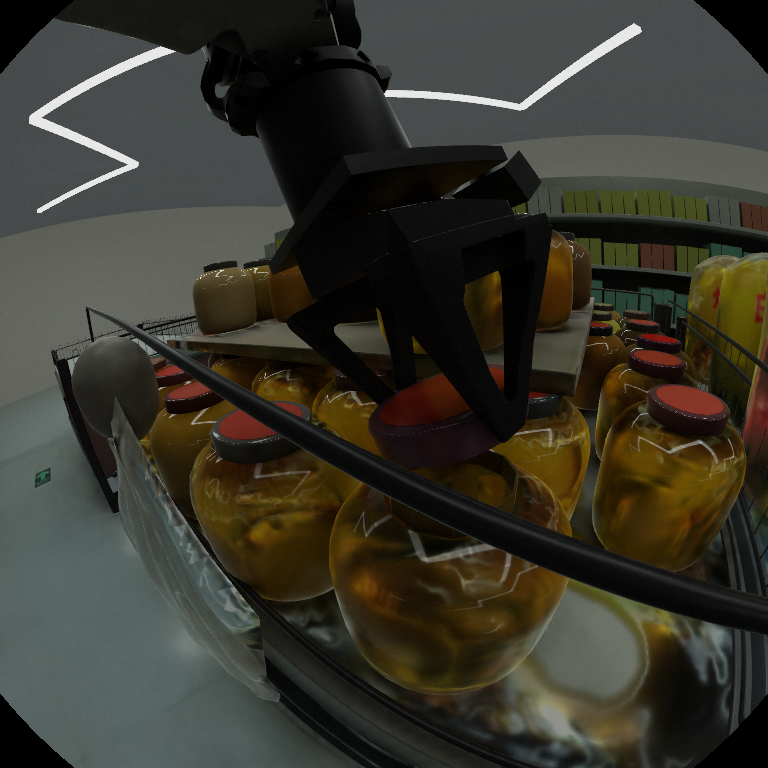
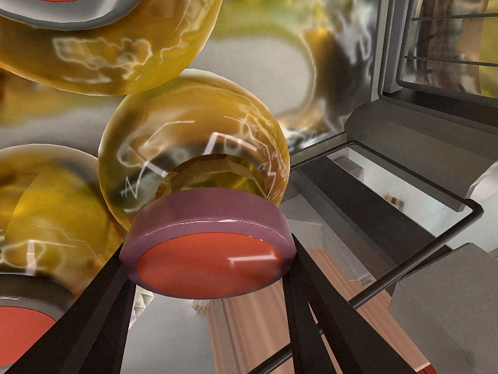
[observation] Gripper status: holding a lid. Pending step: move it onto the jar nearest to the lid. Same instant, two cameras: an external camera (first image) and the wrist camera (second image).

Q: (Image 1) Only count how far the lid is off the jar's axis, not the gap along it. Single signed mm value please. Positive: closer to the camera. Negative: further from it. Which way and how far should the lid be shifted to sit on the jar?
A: 8

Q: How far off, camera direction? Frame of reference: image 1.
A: 8 mm too far from the camera.

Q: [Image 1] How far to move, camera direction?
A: 8 mm toward the camera.

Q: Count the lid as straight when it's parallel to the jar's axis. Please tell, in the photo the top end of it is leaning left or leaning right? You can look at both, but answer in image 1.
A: left

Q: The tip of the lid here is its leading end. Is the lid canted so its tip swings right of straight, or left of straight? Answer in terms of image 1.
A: Right
